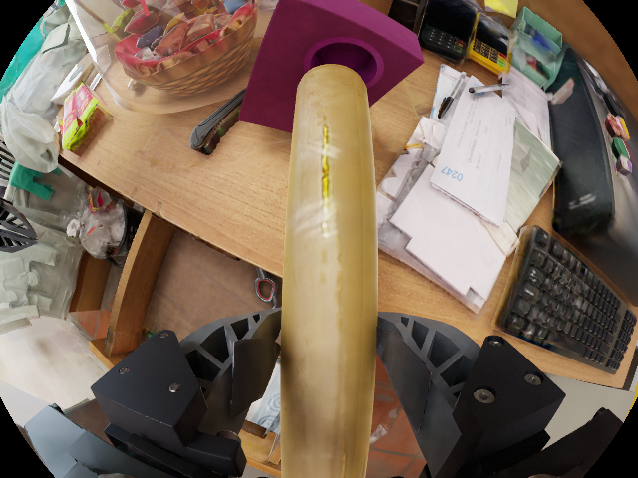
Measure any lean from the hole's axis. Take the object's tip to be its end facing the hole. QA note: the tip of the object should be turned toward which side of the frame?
Right
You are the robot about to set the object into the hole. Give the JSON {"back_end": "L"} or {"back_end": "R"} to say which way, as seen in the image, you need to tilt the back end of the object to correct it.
{"back_end": "L"}
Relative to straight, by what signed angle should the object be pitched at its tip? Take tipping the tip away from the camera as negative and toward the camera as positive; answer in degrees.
+3°
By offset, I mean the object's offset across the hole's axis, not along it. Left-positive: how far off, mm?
6.8 mm
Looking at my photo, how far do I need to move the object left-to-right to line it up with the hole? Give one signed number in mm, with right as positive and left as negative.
+6.8 mm
